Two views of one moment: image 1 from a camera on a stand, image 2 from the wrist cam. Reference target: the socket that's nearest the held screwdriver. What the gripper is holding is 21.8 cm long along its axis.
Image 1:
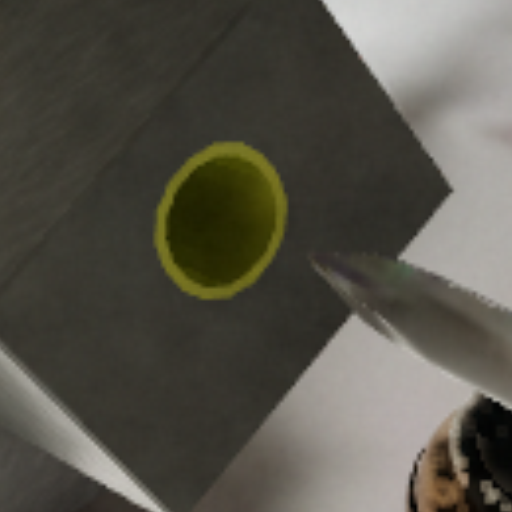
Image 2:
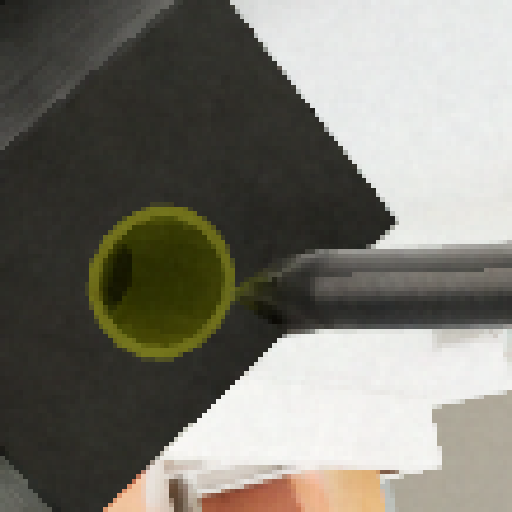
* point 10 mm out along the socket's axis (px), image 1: [306, 254]
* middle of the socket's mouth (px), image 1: [222, 221]
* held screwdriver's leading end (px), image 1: [312, 256]
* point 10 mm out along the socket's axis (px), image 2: [230, 292]
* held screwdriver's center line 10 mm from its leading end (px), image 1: [407, 305]
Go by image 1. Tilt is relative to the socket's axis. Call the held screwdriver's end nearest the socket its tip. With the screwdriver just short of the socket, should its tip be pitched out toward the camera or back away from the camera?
Back away from the camera
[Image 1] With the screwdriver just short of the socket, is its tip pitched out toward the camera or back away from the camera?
Out toward the camera
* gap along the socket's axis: 11 mm
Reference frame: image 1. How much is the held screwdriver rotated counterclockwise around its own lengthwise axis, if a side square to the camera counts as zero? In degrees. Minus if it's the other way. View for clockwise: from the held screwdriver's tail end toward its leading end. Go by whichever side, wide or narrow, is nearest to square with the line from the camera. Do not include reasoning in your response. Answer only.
-26
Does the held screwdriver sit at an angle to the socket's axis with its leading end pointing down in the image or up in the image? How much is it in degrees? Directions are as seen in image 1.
4 degrees up
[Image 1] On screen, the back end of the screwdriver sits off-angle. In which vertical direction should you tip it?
Up
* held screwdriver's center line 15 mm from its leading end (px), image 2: [340, 290]
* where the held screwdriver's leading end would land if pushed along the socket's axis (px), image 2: [162, 282]
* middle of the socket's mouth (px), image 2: [163, 282]
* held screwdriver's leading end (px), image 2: [234, 293]
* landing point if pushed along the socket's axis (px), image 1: [222, 221]
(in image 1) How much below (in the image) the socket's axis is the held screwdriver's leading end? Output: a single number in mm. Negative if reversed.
0
